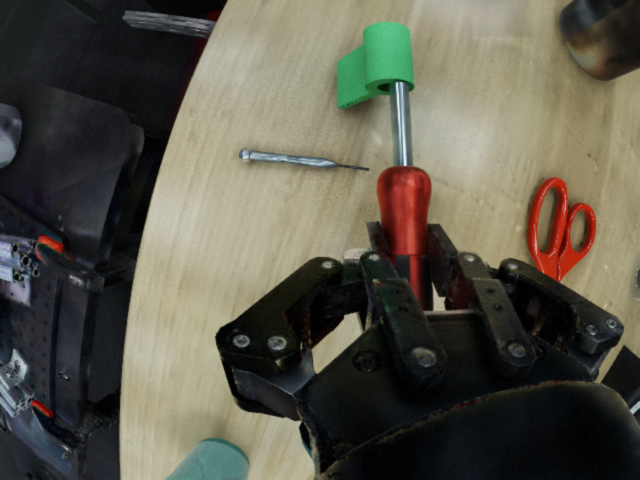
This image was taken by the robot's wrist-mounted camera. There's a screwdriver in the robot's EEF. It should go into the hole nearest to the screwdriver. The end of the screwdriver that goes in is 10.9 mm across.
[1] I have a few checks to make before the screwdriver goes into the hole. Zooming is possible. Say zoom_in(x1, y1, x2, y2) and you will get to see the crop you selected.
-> zoom_in(350, 30, 450, 130)
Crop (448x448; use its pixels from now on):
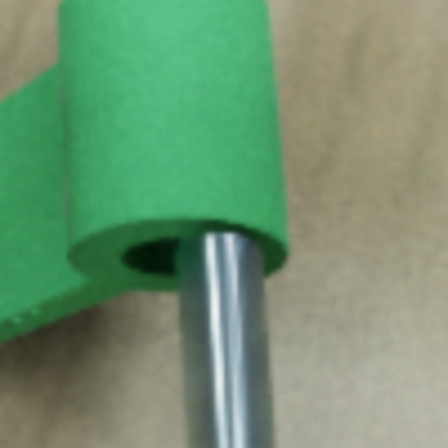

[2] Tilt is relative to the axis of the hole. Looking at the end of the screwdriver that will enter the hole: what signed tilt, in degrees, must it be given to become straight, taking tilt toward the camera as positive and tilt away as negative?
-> 7°

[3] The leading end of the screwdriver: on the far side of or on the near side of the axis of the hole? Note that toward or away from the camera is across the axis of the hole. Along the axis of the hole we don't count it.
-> near side

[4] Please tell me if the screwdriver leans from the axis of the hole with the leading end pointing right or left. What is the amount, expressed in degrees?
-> left, 1°
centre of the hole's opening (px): (178, 257)
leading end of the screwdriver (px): (218, 250)
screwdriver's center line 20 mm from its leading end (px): (228, 395)
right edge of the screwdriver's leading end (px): (261, 249)
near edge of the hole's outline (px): (176, 237)
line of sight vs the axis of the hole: 69°
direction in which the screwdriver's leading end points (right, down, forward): [0.00, -1.00, 0.02]
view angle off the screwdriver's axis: 62°
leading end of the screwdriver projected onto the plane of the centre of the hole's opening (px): (217, 239)
